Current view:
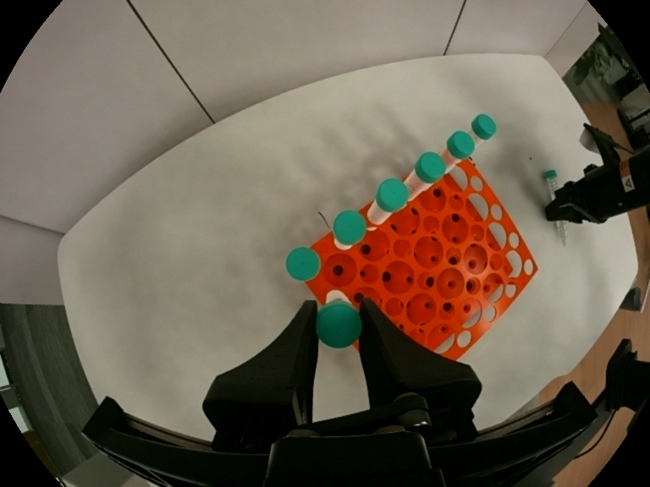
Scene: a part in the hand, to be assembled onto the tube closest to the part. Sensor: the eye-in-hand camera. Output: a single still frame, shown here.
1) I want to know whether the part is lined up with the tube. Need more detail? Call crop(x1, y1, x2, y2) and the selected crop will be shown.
crop(270, 280, 370, 380)
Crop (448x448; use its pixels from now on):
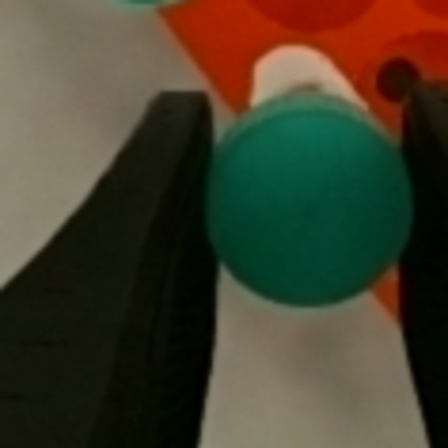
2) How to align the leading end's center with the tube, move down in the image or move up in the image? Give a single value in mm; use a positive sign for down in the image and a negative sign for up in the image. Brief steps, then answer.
Leading end at [306, 189], tube at [312, 140]
Gap along the axis ≈ 30.6 mm
Pushed straight on, it lands at [300, 143]
Its miss has a component of 3.3 px down in the image
Scale that way ≈ 7.37 px/mm
Offset = 3.3 / 7.37 = 0.4 mm
Final answer: -0.4
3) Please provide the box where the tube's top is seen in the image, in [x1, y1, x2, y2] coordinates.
[249, 77, 376, 201]
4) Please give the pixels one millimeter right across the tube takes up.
7.6
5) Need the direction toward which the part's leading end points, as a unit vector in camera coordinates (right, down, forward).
[0.03, 0.11, 0.99]
